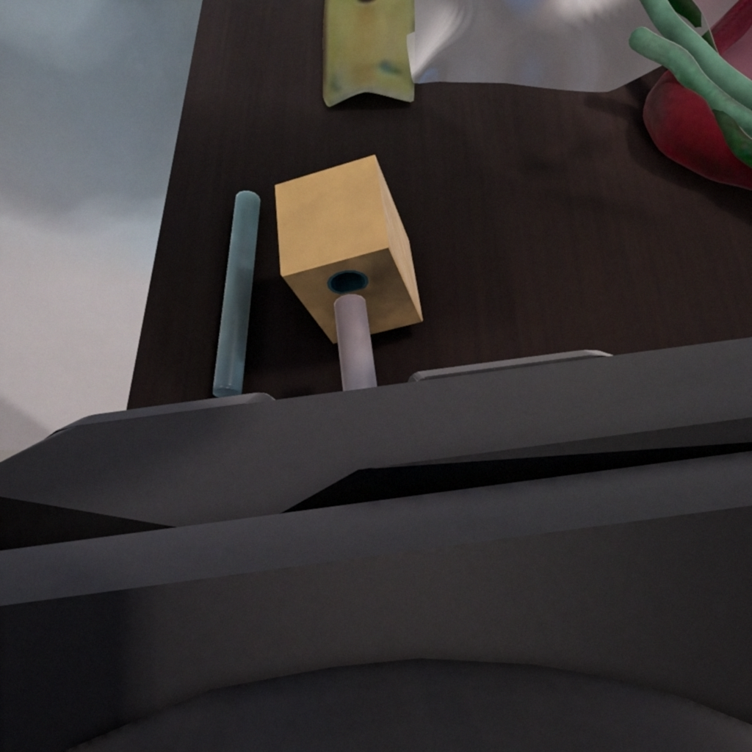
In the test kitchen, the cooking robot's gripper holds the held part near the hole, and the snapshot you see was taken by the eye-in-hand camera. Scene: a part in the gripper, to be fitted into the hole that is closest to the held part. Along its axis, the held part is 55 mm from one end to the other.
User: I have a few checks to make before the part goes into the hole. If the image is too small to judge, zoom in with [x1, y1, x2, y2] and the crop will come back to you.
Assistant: [260, 240, 470, 450]
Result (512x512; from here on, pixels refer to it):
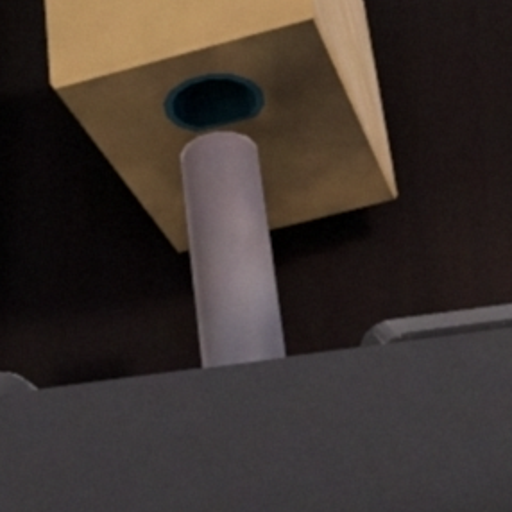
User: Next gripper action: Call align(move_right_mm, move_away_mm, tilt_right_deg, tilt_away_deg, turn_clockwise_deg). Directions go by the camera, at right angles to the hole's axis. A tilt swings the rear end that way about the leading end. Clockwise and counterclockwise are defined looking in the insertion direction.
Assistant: align(0.1, 1.6, 0, 3, 0)
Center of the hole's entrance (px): (214,103)
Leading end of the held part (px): (219,155)
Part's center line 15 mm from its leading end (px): (234,285)
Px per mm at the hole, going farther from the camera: 5.6
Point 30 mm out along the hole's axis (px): (246,371)
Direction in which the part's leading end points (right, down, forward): [-0.12, -0.87, 0.48]
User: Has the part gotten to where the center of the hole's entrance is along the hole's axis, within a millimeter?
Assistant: No
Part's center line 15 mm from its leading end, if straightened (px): (235,289)
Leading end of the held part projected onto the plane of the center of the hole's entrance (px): (211,94)
